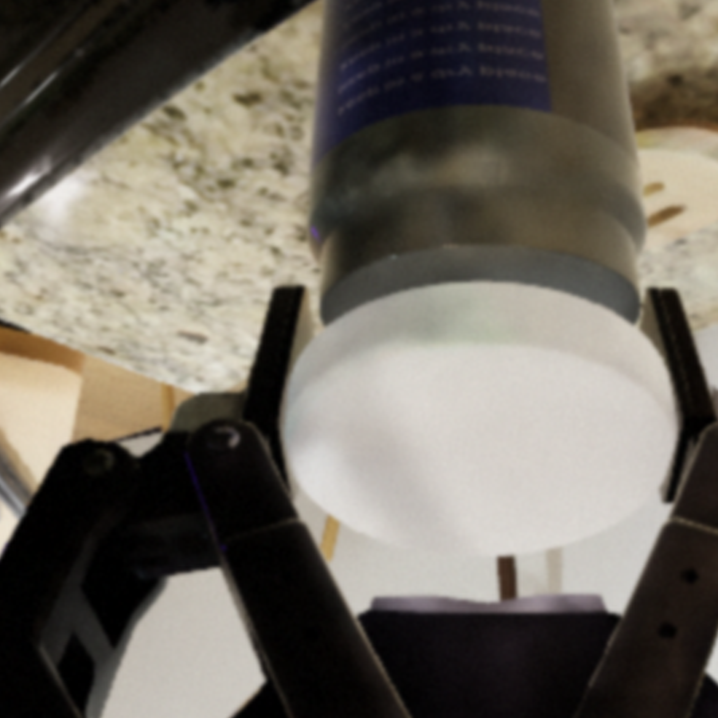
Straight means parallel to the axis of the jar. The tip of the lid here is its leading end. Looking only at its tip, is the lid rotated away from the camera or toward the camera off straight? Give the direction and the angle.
Away from the camera, 18°
